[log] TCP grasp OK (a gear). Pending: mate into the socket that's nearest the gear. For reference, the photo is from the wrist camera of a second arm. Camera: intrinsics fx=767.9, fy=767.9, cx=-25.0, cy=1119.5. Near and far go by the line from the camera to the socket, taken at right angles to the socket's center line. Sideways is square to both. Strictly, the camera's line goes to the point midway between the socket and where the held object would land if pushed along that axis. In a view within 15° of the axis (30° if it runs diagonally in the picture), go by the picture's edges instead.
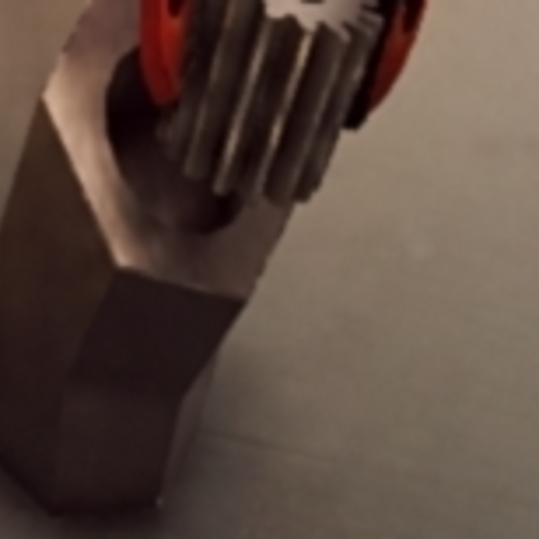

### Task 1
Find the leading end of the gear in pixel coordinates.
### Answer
[238, 159]

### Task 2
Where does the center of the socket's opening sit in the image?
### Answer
[181, 139]

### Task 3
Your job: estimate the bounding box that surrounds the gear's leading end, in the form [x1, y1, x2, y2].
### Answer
[155, 112, 317, 209]

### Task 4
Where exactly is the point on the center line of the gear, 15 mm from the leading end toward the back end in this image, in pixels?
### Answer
[268, 61]

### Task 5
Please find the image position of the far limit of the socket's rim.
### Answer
[217, 69]

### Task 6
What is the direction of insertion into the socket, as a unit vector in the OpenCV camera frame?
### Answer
[-0.29, -0.08, 0.96]

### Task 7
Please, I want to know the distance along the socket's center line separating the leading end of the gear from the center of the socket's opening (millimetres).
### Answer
11.8

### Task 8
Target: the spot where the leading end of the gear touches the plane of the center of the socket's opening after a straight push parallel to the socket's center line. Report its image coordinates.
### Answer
[210, 209]

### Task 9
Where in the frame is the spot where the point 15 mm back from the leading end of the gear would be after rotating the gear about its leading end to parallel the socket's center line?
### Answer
[278, 86]

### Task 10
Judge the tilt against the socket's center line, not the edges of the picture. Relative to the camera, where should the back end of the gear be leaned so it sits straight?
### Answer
Toward the camera

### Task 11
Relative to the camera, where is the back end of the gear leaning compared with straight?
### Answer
Away from the camera

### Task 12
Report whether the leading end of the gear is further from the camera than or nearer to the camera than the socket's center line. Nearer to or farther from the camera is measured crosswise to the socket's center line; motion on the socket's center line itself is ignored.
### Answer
Nearer

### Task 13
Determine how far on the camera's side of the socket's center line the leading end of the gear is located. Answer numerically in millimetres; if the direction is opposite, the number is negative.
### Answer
8.4

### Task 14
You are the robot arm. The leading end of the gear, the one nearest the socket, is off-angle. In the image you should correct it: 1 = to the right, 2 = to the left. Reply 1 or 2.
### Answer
2
